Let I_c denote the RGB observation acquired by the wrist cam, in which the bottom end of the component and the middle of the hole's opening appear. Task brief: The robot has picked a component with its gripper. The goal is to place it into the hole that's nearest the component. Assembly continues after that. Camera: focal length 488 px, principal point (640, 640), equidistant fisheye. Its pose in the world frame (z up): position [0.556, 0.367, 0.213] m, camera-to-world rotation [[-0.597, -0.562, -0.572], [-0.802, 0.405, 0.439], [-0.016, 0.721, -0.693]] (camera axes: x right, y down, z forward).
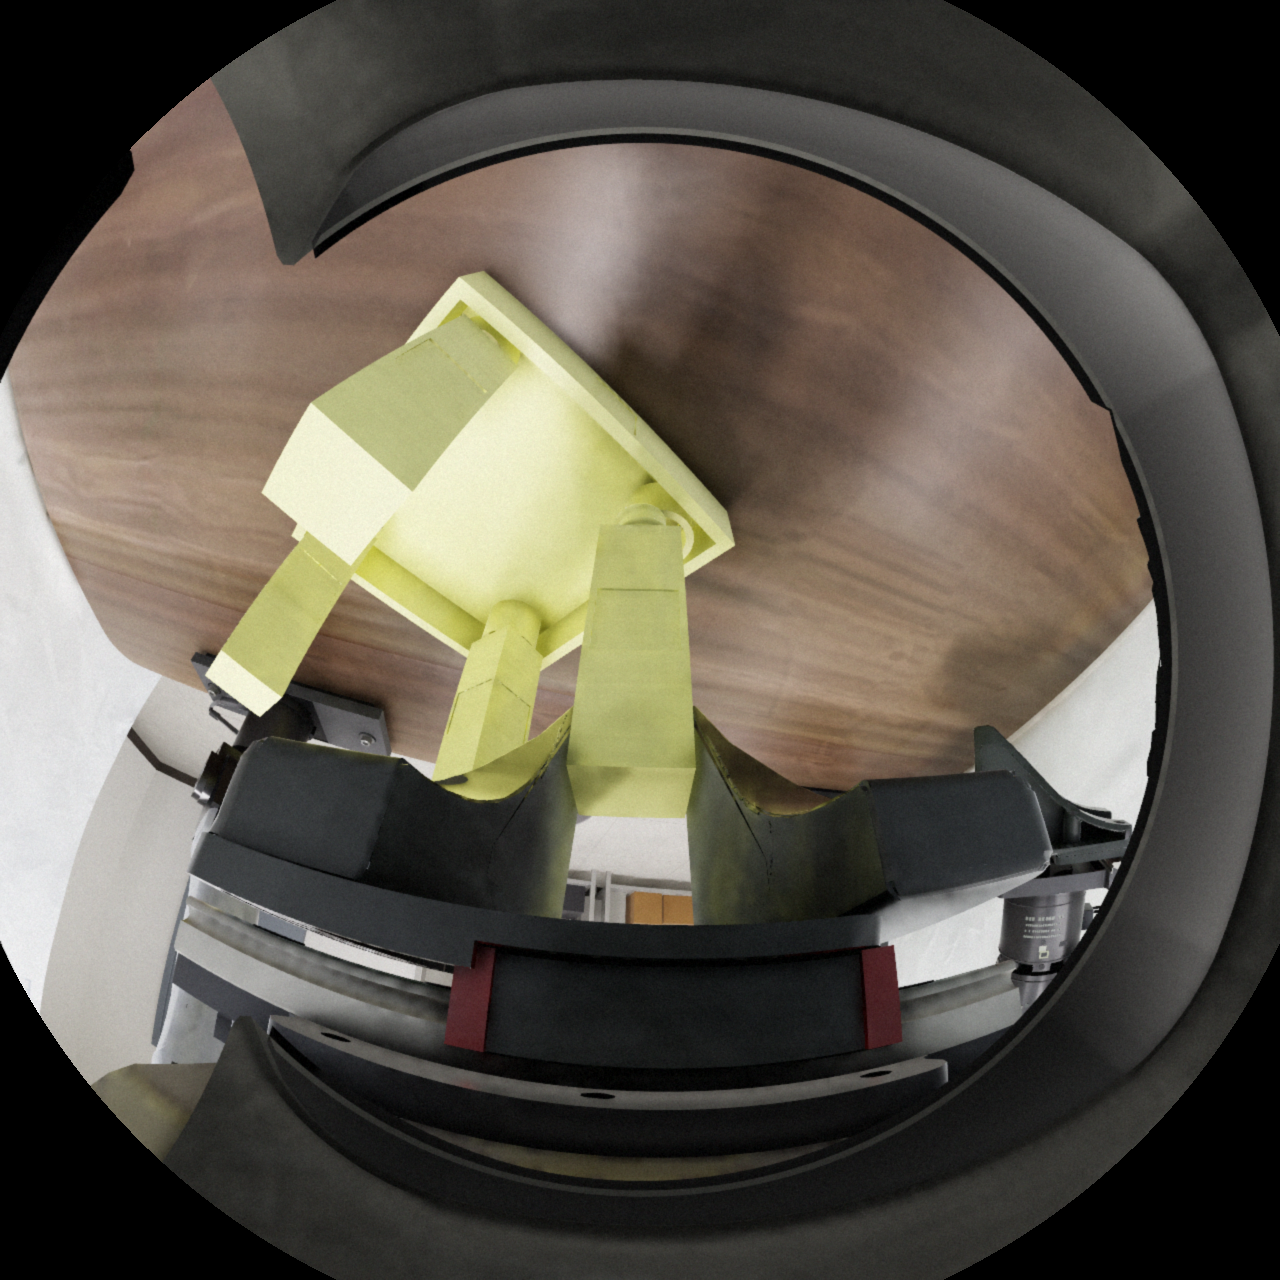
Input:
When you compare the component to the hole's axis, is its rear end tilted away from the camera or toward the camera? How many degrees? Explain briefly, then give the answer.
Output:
Leading end at (641, 521)
50 mm back along its center line: (638, 598)
If it were straight, that would be at (640, 598)
The difference has a component of 0.3 px away from the camera
At about 2.15 px/mm, that's 0.3 / 2.15 = 0.1 mm
Its rear end leans asin(0.1 / 50) = 0° that way
Answer: 0°

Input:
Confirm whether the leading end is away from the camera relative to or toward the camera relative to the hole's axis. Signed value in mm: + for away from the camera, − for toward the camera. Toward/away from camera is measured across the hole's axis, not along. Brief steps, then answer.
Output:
Leading end at (641, 521), hole at (658, 539)
Gap along the axis ≈ 4.1 mm
Pushed straight in, it lands at (641, 516)
Its miss has a component of 22.8 px toward the camera
Scale that way ≈ 1.88 px/mm
Offset = 22.8 / 1.88 = 12.1 mm
Answer: -12.1

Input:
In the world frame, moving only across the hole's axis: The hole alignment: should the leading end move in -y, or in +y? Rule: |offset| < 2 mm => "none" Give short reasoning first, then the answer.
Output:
Move right ≈ 7.3 mm, along [-0.59, -0.81, 0.00]
Move away from the camera ≈ 12.2 mm, along [-0.81, 0.59, 0.00]
y: 7.3 × -0.81 + 12.2 × 0.59 = 1.3 mm
Answer: none

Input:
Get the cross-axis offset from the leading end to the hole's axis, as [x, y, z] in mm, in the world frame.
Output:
[-14.1, 1.2, 0.0]

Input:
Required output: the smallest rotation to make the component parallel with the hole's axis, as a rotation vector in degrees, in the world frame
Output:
[0, 0, 0]

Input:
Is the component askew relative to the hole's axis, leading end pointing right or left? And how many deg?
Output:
0°
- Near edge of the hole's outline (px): (658, 516)
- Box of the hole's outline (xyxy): [631, 516, 686, 561]
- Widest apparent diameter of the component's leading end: 48 px
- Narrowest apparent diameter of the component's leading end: 40 px
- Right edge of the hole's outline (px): (686, 539)
